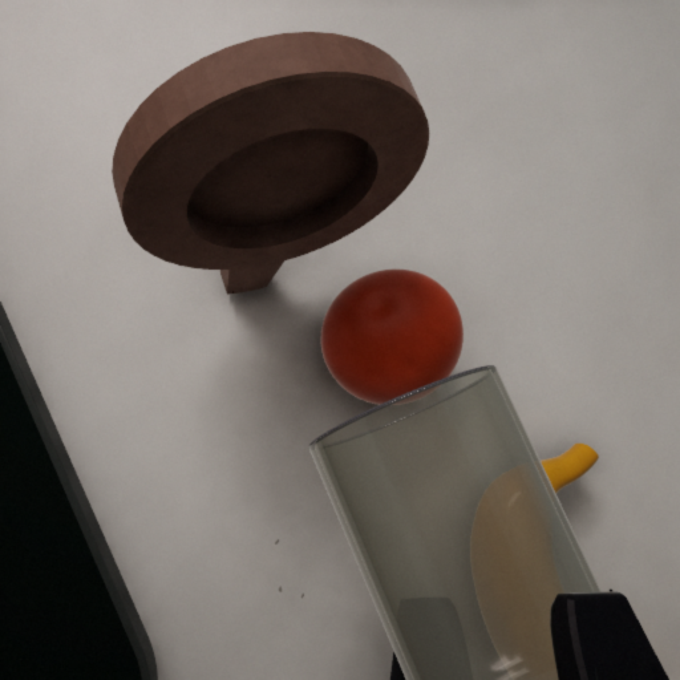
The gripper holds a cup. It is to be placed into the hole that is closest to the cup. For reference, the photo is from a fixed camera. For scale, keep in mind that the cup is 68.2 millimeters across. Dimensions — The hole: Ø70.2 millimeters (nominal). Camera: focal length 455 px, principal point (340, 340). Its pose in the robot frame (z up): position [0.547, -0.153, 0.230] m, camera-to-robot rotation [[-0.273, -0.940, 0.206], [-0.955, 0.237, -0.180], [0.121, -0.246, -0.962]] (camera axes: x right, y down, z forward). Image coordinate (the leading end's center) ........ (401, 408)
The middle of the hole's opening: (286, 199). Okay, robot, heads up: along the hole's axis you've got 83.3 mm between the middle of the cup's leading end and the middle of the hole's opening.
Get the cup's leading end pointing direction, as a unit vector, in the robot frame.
[0.99, 0.09, -0.10]
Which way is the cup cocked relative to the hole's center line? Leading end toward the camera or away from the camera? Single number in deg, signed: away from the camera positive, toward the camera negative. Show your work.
Leading end at (401, 408)
50 mm back along its center line: (467, 556)
If it were straight, that would be at (457, 556)
The difference has a component of 5.1 px toward the camera
At about 1.07 px/mm, that's 5.1 / 1.07 = 4.8 mm
Its back end leans asin(4.8 / 50) = 6° that way, so its leading end points away from the camera
=> 6
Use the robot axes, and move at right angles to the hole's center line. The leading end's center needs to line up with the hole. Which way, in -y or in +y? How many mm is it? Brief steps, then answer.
Move right ≈ -12.5 mm, along [0.06, -0.97, 0.23]
Move away from the camera ≈ -8.8 mm, along [0.01, -0.23, -0.97]
y: -12.5 × -0.97 + -8.8 × -0.23 = 14.1 mm
=> +y, 14.1 mm
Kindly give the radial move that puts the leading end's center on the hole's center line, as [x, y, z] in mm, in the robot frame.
[-0.9, 14.1, 5.7]
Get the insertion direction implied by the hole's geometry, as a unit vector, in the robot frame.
[1.00, 0.06, 0.00]
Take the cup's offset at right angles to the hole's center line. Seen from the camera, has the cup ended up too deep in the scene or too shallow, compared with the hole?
Too deep
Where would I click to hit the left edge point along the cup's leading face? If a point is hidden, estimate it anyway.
(309, 446)
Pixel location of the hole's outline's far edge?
(303, 237)
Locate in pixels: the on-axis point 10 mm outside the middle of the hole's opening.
(295, 223)
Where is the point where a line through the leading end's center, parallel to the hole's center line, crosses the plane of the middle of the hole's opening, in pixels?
(322, 198)
